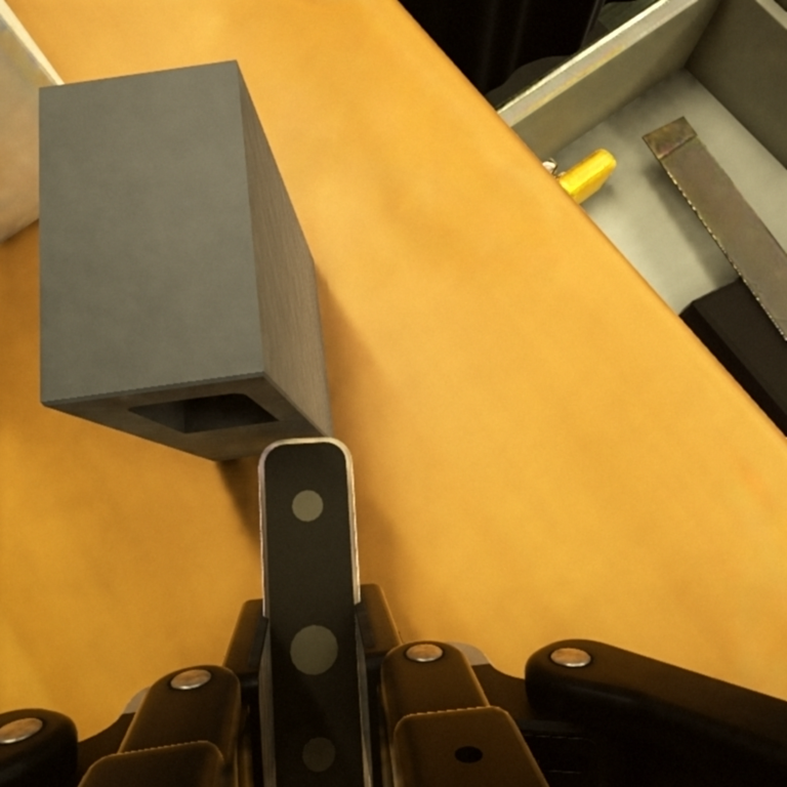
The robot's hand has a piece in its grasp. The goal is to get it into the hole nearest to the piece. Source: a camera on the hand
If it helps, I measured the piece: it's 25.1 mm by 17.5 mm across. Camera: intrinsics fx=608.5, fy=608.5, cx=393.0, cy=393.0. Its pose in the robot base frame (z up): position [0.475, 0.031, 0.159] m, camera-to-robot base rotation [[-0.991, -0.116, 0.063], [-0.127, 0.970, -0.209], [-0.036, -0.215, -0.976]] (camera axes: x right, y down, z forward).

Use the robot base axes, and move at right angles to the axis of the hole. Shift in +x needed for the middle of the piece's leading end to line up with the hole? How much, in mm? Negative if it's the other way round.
12

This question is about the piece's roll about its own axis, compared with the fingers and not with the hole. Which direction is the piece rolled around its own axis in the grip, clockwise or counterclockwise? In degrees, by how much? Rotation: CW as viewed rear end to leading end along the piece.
0.2° counterclockwise
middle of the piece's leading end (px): (305, 441)

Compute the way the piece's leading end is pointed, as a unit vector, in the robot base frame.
[0.19, -0.98, 0.08]
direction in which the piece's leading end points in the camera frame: [-0.07, -0.99, 0.14]

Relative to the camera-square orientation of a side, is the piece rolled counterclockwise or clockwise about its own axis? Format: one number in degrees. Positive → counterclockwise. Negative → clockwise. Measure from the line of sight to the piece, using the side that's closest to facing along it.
1.0

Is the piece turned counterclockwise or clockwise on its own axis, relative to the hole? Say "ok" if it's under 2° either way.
clockwise

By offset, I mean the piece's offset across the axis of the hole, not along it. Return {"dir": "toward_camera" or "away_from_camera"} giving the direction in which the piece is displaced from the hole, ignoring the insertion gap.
{"dir": "away_from_camera"}
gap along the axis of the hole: 4 mm

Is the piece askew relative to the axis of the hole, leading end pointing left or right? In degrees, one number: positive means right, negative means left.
2.7

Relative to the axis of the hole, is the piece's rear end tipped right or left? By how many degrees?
2.7° left

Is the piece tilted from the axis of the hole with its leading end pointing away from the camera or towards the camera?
towards

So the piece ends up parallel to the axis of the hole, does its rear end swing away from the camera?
no
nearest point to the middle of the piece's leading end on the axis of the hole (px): (211, 435)
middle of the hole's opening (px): (210, 415)
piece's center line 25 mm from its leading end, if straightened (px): (318, 566)

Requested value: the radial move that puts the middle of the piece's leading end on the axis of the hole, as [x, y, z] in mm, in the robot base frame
[12.4, 3.3, 20.7]
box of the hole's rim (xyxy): [121, 391, 280, 434]
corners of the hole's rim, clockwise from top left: (121, 408), (242, 391), (280, 420), (185, 434)
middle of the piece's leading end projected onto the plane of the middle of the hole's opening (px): (304, 424)

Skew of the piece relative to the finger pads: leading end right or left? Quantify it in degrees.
0.6° right
